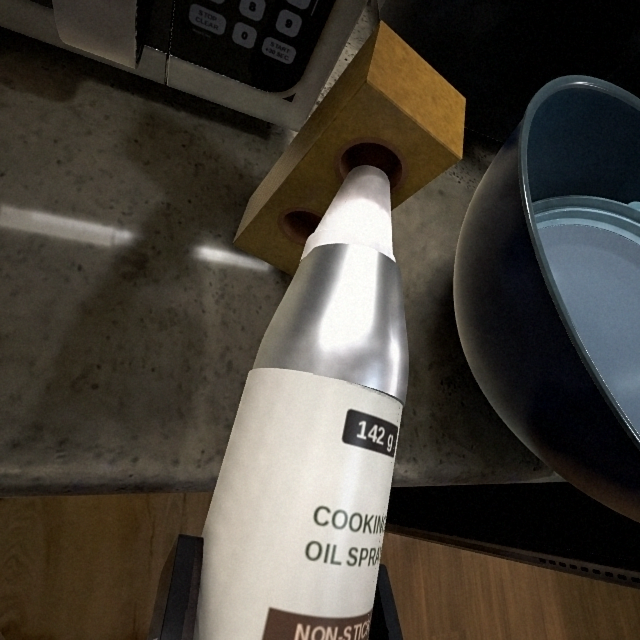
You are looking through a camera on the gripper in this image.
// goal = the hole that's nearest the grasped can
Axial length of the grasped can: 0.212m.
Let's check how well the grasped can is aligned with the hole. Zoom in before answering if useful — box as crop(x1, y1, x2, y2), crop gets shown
crop(230, 90, 540, 400)
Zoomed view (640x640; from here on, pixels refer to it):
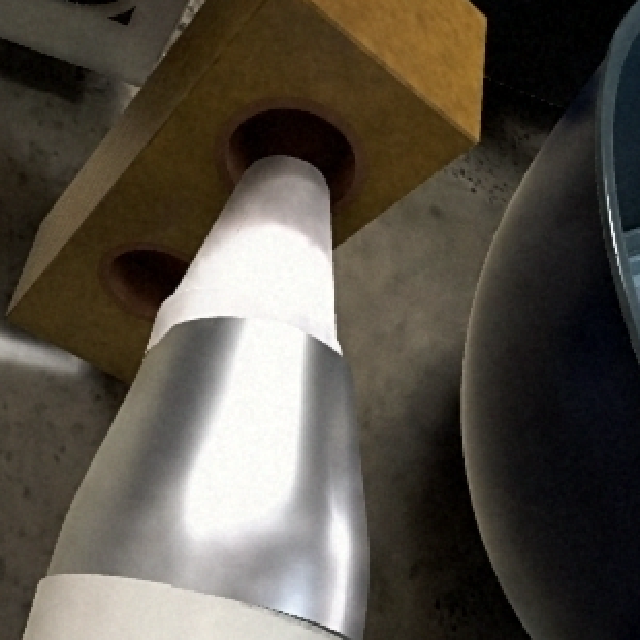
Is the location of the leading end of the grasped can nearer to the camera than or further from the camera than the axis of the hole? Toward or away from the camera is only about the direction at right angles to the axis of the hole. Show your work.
Leading end at (287, 179), hole at (290, 165)
Gap along the axis ≈ 6.3 mm
Pushed straight in, it lands at (291, 157)
Its miss has a component of 7.2 px nearer to the camera
Scale that way ≈ 3.87 px/mm
Offset = 7.2 / 3.87 = 1.9 mm
=> nearer
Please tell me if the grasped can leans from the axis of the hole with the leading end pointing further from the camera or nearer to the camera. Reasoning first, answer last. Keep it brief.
Leading end at (287, 179)
50 mm back along its center line: (239, 395)
If it were straight, that would be at (245, 380)
The difference has a component of 17.9 px further from the camera
At about 3.07 px/mm, that's 17.9 / 3.07 = 5.8 mm
Its rear end leans asin(5.8 / 50) = 7° that way, so its leading end points nearer to the camera
=> nearer
